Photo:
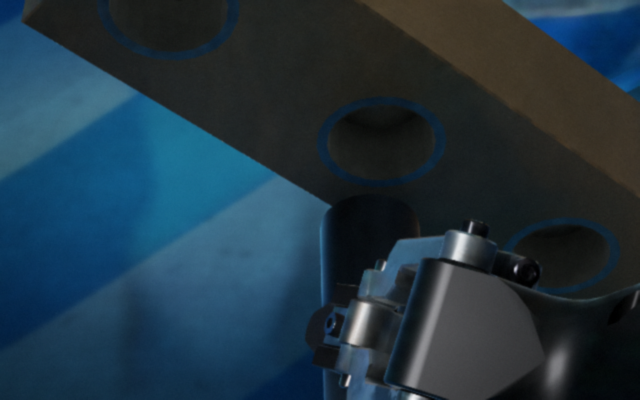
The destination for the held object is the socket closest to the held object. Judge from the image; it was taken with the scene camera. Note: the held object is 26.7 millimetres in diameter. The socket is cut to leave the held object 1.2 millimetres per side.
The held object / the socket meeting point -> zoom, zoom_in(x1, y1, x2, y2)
zoom_in(250, 20, 540, 310)
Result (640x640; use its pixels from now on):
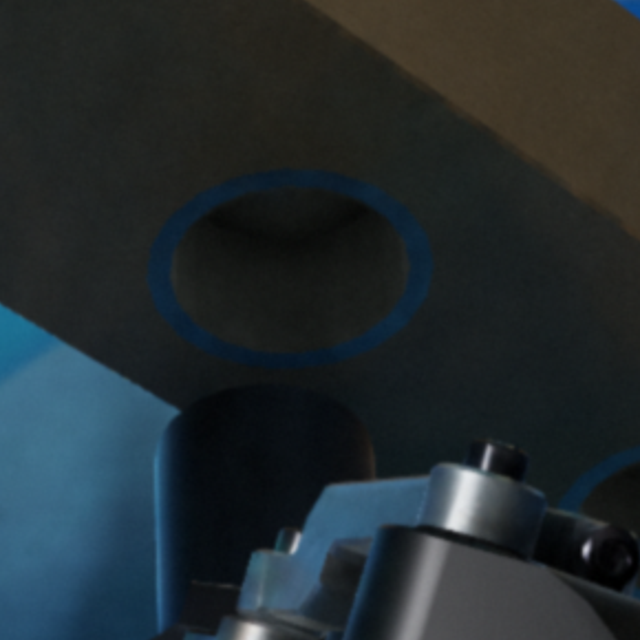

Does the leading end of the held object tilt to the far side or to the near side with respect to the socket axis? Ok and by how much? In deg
0°

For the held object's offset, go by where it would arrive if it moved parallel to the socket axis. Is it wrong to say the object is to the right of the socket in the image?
Yes

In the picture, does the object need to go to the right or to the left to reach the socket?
It needs to go to the right.

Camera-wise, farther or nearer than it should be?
Farther

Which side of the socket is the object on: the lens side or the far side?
the far side

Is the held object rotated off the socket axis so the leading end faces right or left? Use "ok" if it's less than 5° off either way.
ok

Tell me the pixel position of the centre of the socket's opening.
(289, 272)

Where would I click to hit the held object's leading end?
(263, 457)

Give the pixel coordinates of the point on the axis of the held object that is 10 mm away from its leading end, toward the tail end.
(267, 519)

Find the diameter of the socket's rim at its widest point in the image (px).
237

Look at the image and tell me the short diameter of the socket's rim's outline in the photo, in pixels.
165

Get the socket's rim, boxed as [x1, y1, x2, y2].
[171, 187, 408, 352]

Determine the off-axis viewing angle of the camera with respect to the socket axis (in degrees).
46

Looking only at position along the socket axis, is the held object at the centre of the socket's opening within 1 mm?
no

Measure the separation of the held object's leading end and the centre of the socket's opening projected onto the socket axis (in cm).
1.54
